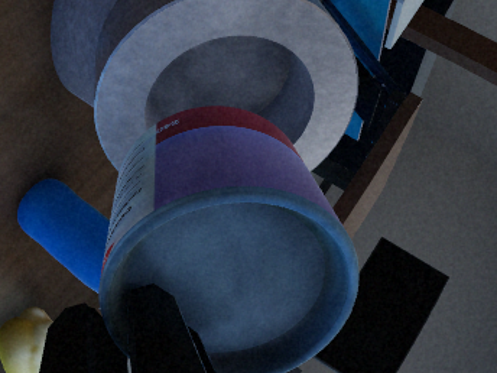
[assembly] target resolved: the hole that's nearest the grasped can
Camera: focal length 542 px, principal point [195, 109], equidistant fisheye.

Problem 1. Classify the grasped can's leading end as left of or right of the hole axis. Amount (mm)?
Left, 14.6 mm
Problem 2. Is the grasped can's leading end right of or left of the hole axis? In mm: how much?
Left, 14.6 mm
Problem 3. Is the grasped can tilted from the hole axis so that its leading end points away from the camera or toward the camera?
Away
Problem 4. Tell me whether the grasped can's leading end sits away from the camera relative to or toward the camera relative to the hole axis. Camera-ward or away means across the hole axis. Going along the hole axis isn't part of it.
Away
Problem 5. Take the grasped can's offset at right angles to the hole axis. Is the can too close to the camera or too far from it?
Too far
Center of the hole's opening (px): [231, 112]
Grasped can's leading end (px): [211, 193]
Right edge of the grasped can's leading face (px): [302, 168]
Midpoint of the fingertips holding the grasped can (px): [125, 314]
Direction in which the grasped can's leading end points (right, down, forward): [-0.07, -0.37, 0.93]
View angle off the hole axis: 38°
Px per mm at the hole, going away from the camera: 2.1
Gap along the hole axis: 35.0 mm
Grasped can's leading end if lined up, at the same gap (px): [251, 175]
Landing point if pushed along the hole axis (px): [196, 129]
